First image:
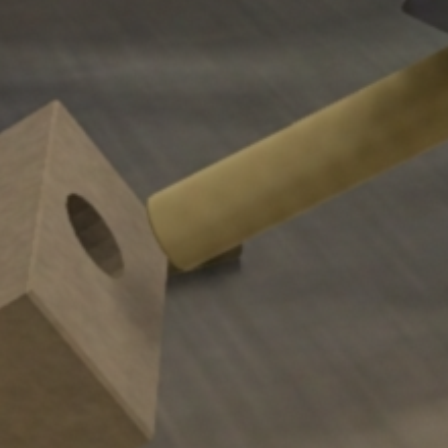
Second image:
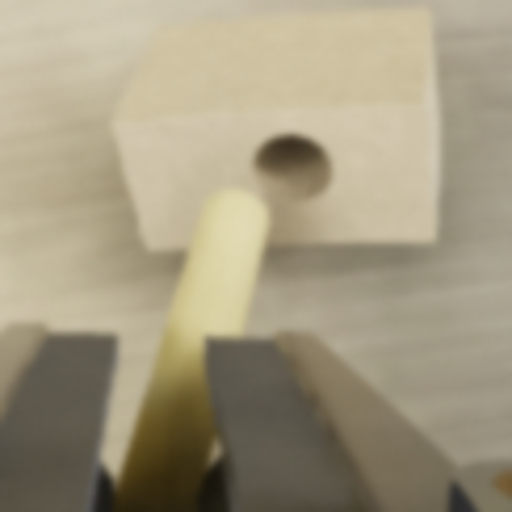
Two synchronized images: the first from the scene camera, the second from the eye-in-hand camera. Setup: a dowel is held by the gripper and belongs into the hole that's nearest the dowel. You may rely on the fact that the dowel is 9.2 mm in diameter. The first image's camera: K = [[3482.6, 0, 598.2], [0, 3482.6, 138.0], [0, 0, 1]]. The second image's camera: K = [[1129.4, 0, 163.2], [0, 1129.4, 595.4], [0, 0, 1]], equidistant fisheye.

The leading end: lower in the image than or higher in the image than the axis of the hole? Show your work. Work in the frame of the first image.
Leading end at (166, 234), hole at (95, 236)
Gap along the axis ≈ 9.4 mm
Pushed straight in, it lands at (98, 274)
Its miss has a component of 34.9 px toward the bottom of the picture
Scale that way ≈ 8.82 px/mm
Offset = 34.9 / 8.82 = 4.0 mm
Answer: lower
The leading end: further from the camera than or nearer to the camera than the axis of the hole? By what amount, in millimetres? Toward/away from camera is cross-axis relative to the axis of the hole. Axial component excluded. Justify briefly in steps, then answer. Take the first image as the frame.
The first image: leading end at (166, 234), hole at (95, 236)
The second image: leading end at (236, 214), hole at (293, 168)
Let g be the gap along the axis, d the offset away from the first image's camera, and s the offset downward in the first image
s ≈ 4.0 mm
In the first image it looks 6.9 mm out along the axis: 0.94 g + 0.33 d = 6.9
In the second image it looks -6.1 mm across the axis (right is positive): 1.0 d - 0.09 s = -6.1
Solving: g = 9.4 mm, d = -5.7 mm
Answer: nearer, 5.7 mm
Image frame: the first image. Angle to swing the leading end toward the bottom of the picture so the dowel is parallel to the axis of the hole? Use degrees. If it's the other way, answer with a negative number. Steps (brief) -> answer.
Leading end at (166, 234)
30 mm back along its center line: (398, 118)
If it were straight, that would be at (390, 102)
The difference has a component of 18.1 px toward the bottom of the picture
At about 9.05 px/mm, that's 18.1 / 9.05 = 2.0 mm
Its back end leans asin(2.0 / 30) = 4° that way, so its leading end points toward the top of the picture
Answer: 4
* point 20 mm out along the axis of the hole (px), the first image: (239, 150)
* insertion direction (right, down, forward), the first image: [-0.85, 0.49, 0.20]
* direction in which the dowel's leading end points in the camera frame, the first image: [-0.88, 0.43, 0.19]
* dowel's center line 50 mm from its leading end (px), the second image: (157, 499)
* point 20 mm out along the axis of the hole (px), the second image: (274, 249)
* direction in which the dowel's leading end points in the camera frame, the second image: [0.21, -0.83, 0.52]
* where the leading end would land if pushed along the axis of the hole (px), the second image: (246, 178)
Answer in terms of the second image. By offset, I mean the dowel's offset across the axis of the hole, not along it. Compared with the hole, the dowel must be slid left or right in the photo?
Right
